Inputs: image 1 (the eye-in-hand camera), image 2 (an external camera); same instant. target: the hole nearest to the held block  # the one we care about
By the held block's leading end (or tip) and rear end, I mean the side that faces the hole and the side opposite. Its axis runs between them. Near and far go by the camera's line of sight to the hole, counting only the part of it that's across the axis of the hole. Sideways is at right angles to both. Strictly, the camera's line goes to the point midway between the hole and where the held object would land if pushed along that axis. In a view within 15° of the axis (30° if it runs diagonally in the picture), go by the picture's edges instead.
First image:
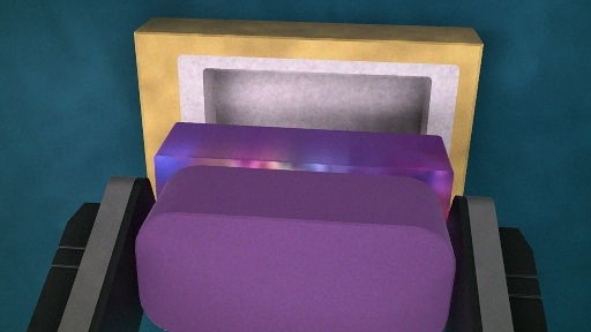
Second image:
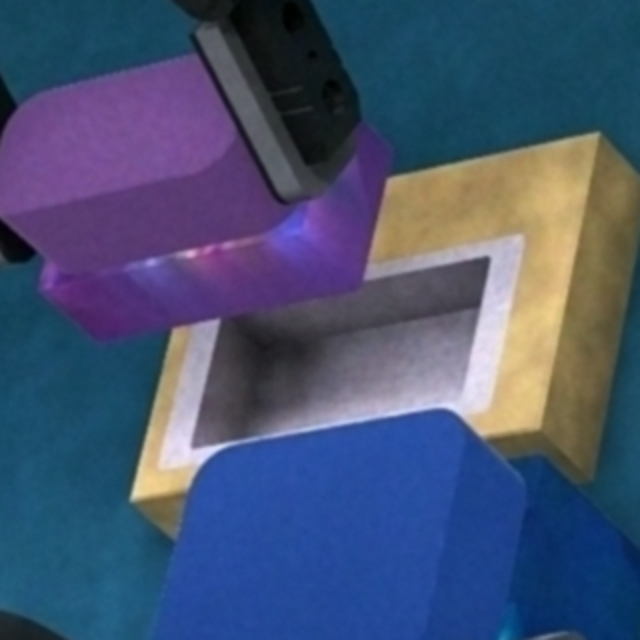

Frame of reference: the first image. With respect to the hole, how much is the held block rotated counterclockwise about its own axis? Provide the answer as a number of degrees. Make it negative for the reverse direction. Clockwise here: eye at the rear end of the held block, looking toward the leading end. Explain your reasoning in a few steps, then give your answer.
Across its leading end, its midline runs from x=176, y=182 to x=435, y=196
Matched to the hole, that would run from x=176, y=183 to x=435, y=195
So it's rolled about 1° clockwise
Final answer: -1
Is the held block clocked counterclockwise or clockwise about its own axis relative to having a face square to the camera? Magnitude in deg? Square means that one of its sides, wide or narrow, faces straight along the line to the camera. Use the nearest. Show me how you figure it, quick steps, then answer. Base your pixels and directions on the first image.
Across its leading end, its midline runs from x=176, y=182 to x=435, y=196
Square to the camera, that would run from x=176, y=172 to x=433, y=206
So it's rolled about 5° counterclockwise
Final answer: counterclockwise, 5 deg
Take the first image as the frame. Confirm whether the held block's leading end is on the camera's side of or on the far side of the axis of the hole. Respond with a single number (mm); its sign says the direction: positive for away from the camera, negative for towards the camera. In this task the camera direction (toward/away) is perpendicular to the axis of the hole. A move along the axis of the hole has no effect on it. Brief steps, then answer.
The first image: leading end at x=304, y=189, hole at x=314, y=127
The second image: leading end at x=243, y=246, hole at x=338, y=353
Let g be the gap along the axis, d the offset away from the first image's camera, and s the offset to the right in the first image
s ≈ 0.4 mm
In the first image it looks 15.0 mm out along the axis: 0.37 g + 0.93 d = 15.0
In the second image it looks 26.4 mm out along the axis: 0.76 g + 0.37 d + 0.54 s = 26.4
Solving: g = 33.0 mm, d = 3.0 mm
Final answer: 3.0
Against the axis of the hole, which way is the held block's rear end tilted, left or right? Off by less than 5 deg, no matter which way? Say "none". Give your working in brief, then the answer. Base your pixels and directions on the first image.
Leading end at x=304, y=189
30 mm back along its center line: x=295, y=257
If it were straight, that would be at x=292, y=258
The difference has a component of 3.0 px right
At about 5.07 px/mm, that's 3.0 / 5.07 = 0.6 mm
Its rear end leans asin(0.6 / 30) = 1° that way, so its leading end points left
Final answer: none
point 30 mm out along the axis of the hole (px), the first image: x=306, y=172
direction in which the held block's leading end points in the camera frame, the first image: [0.07, -0.42, 0.91]
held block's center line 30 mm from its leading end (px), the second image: x=147, y=158
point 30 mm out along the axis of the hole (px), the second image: x=249, y=268
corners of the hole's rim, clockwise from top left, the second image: x=222, y=309, x=492, y=254, x=461, y=400, x=188, y=450
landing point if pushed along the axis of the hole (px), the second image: x=341, y=341
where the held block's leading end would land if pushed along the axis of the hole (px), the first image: x=314, y=136
